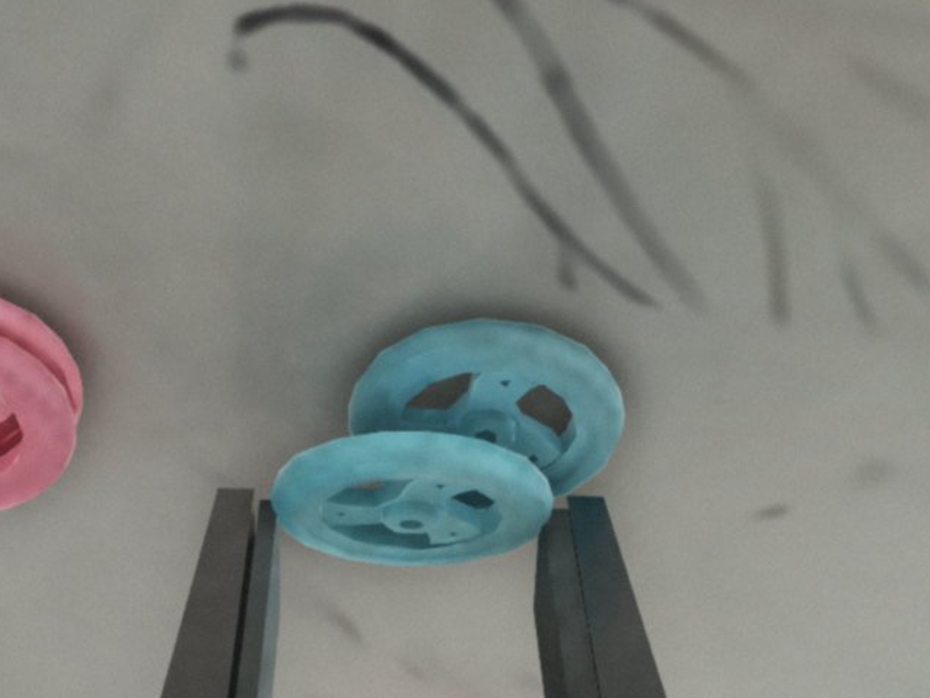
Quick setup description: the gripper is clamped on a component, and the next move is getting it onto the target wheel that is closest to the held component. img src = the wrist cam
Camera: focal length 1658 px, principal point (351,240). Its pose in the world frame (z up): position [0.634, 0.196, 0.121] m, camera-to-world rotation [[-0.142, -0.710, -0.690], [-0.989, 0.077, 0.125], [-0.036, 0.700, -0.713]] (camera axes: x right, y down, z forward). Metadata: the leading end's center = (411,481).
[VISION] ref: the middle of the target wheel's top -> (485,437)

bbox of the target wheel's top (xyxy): [351, 348, 620, 517]
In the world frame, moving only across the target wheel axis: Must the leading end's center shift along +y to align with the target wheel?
no
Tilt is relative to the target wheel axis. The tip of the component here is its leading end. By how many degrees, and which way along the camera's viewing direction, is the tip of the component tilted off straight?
14.1° toward the camera
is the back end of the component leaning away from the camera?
yes
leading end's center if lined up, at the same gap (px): (486,469)
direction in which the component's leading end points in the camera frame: [0.03, -0.85, 0.52]
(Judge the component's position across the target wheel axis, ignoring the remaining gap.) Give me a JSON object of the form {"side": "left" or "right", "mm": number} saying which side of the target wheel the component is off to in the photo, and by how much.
{"side": "left", "mm": 8.1}
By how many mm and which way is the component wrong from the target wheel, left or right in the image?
8.1 mm left
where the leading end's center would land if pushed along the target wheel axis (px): (412,449)
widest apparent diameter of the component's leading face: 273 px
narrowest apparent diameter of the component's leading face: 108 px
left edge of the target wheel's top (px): (349,437)
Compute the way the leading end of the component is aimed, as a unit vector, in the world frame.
[0.24, -0.03, -0.97]
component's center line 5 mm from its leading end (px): (411,524)
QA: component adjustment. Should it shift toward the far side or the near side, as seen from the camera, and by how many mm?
Near side, 2.1 mm
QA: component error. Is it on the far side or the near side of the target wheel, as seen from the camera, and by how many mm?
Far side, 2.1 mm
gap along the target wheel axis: 4.5 mm
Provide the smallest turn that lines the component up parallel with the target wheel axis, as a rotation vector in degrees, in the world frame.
[2, 14, 0]
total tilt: 14.1 deg
